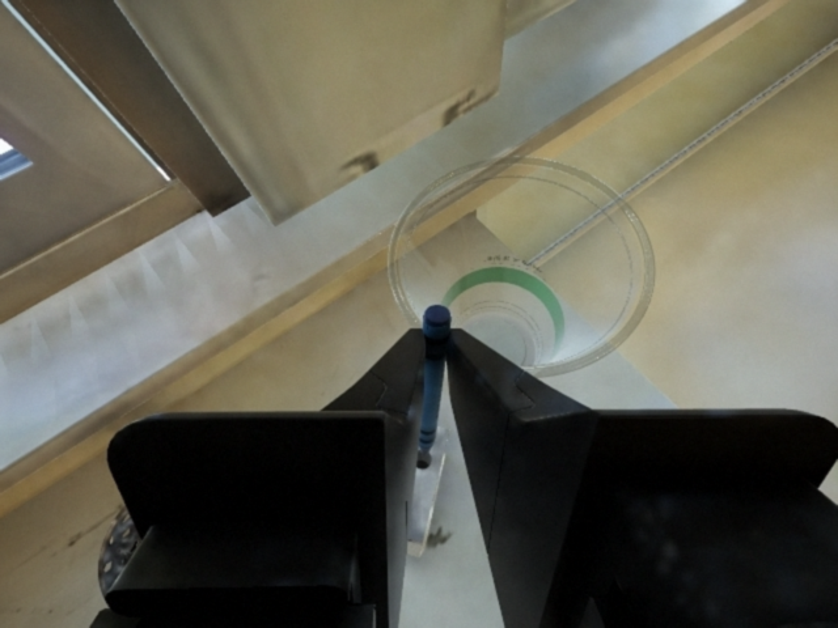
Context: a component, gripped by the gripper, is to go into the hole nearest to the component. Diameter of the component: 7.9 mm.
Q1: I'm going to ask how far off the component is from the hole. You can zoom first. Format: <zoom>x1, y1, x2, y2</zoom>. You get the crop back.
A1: <zoom>360, 380, 500, 520</zoom>
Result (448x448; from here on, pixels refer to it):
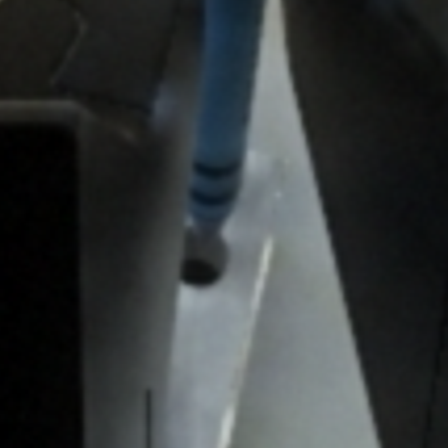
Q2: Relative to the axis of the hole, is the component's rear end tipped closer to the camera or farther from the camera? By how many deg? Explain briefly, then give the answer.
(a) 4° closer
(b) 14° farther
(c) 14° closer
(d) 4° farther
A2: Leading end at [207, 231]
50 mm back along its center line: [226, 22]
If it were straight, that would be at [233, 51]
The difference has a component of 27.9 px farther from the camera
At about 8.31 px/mm, that's 27.9 / 8.31 = 3.4 mm
Its rear end leans asin(3.4 / 50) = 4° that way, so its leading end points closer to the camera
=> d
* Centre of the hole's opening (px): [198, 255]
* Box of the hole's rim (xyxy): [167, 224, 229, 287]
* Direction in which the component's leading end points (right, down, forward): [-0.03, 0.71, 0.70]
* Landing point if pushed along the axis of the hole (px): [204, 251]
